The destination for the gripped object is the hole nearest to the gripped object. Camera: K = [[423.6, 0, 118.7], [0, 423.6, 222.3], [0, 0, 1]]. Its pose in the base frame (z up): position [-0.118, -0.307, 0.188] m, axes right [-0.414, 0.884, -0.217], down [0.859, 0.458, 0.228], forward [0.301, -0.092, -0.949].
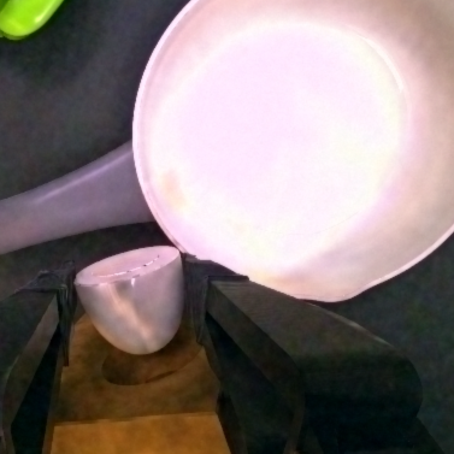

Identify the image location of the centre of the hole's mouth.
[151, 352]
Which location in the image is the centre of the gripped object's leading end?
[150, 348]
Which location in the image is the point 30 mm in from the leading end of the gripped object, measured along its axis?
[126, 265]
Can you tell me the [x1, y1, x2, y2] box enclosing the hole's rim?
[101, 325, 203, 385]
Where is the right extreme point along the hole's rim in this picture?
[201, 333]
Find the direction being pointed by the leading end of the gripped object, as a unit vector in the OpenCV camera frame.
[0.27, 0.95, 0.14]
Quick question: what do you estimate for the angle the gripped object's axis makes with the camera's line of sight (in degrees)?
65°
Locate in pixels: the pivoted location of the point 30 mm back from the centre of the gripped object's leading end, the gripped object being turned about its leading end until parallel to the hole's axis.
[120, 267]
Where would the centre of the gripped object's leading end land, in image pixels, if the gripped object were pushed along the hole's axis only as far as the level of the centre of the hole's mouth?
[152, 354]
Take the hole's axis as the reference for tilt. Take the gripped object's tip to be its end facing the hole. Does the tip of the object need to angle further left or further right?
Further right
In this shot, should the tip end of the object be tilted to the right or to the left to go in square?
It should be tilted to the right.
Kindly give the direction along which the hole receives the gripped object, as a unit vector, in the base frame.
[0.70, 0.71, 0.00]
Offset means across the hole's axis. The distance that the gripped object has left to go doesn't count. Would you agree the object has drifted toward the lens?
Yes
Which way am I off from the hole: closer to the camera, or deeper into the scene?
Closer to the camera.
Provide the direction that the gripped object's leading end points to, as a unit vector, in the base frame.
[0.75, 0.66, 0.03]
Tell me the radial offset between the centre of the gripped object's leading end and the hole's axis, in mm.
2 mm
